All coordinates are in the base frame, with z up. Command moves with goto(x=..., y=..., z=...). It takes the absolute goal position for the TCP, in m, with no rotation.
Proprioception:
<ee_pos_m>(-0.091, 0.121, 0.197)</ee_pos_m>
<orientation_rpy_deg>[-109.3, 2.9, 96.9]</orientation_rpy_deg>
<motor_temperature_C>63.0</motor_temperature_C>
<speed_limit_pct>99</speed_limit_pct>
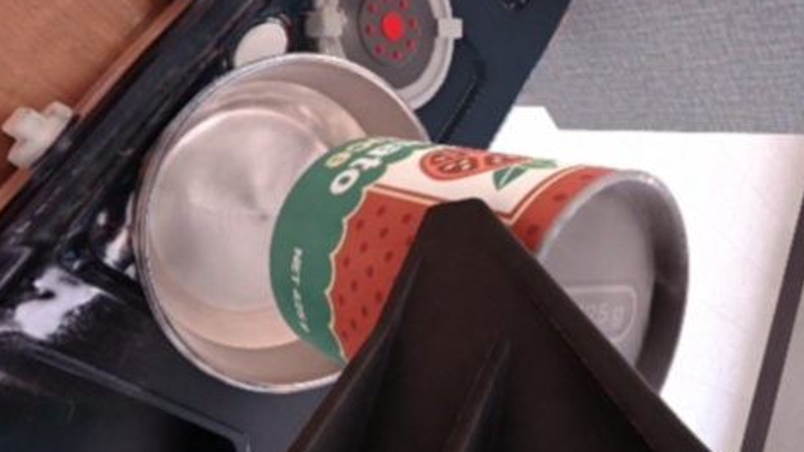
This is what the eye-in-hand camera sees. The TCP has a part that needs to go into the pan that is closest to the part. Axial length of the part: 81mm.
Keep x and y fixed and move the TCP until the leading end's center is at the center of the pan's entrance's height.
goto(x=-0.091, y=0.121, z=0.157)

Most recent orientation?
[-109.3, 2.9, 96.9]
